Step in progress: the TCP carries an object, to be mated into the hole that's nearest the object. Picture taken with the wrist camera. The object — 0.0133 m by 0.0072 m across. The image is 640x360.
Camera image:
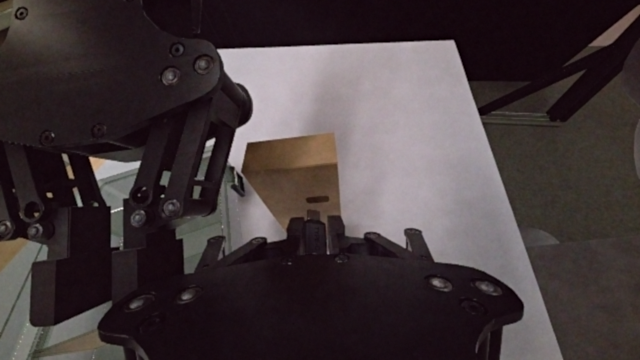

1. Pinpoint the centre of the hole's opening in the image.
[317, 199]
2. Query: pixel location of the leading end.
[313, 210]
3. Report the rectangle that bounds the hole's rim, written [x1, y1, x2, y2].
[304, 195, 329, 203]
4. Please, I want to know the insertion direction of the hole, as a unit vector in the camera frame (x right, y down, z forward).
[-0.04, -0.83, 0.56]
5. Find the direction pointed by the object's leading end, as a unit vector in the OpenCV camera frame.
[-0.04, -0.83, 0.56]
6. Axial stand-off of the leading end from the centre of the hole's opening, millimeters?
7.7 mm
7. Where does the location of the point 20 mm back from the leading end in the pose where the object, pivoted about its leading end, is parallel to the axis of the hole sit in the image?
[314, 244]
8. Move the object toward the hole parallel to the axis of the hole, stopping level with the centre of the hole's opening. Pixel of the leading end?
[313, 199]
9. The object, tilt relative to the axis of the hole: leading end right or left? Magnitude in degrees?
0°
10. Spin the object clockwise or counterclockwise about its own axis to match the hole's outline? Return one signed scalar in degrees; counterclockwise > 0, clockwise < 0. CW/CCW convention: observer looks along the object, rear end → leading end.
32
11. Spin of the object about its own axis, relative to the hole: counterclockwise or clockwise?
Clockwise
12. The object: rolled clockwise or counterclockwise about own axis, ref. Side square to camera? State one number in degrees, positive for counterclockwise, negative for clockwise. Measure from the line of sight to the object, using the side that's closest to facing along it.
-24
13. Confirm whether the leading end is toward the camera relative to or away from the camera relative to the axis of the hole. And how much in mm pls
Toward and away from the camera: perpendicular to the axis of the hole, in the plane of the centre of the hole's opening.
Toward, 0.6 mm
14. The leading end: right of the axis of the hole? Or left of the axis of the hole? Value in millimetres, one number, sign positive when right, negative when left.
-2.7
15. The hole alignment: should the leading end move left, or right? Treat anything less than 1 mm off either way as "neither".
Right
